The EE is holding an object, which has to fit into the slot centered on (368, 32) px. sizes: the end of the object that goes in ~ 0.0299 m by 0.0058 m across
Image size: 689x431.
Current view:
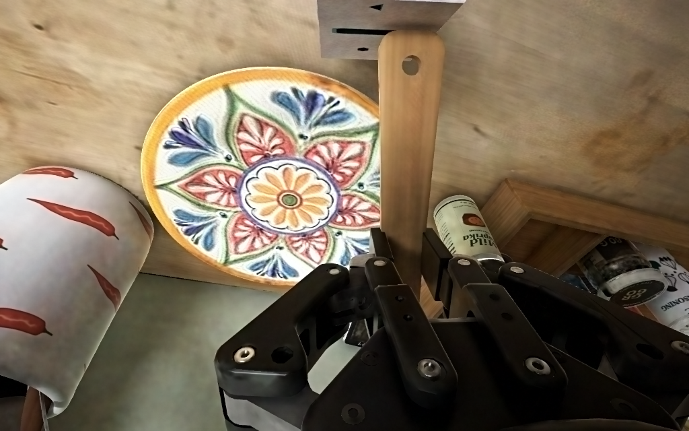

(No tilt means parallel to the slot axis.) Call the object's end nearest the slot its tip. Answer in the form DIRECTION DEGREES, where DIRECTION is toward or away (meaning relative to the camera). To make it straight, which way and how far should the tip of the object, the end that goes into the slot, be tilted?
away 3

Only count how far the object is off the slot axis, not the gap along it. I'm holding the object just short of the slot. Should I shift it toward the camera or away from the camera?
I should shift it away from the camera.

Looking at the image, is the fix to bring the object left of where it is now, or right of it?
The fix is to bring it left.
